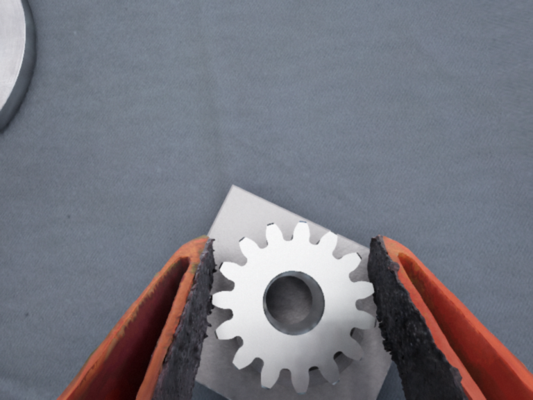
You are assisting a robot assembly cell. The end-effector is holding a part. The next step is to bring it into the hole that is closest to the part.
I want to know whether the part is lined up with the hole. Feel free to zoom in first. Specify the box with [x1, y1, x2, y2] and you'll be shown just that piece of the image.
[160, 120, 440, 400]
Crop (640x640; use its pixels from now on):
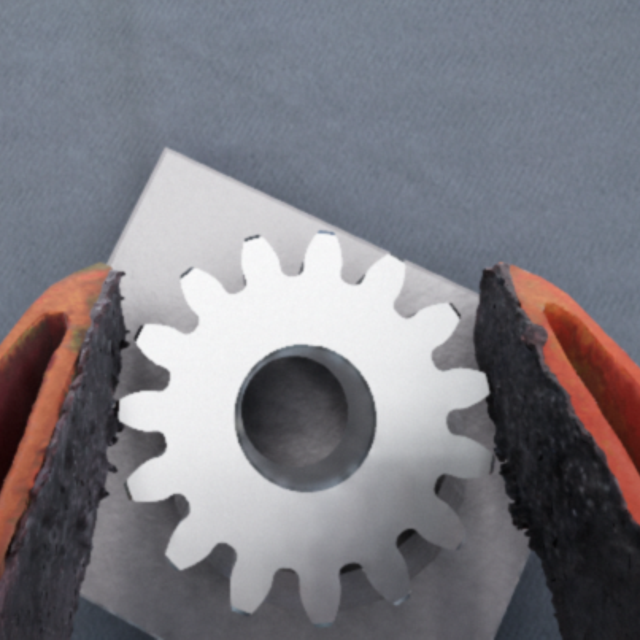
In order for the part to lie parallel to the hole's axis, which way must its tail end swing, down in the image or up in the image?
Down
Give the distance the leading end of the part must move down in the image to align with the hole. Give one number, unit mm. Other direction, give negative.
7
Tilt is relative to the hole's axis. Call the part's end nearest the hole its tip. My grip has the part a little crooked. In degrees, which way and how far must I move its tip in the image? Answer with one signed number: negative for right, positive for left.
-3.4°
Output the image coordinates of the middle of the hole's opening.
[315, 453]
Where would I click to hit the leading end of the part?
[294, 410]
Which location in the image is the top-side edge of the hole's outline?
[313, 302]
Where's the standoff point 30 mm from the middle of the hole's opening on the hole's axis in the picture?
[320, 504]
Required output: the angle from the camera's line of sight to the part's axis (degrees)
3.1°
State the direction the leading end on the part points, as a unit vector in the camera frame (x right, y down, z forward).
[0.01, 0.25, 0.97]
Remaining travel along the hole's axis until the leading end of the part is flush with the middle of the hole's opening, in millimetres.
Unclear from nearly end-on: about 0 to 11 mm. A side view would settle it.
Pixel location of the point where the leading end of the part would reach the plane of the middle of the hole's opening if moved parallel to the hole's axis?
[294, 405]
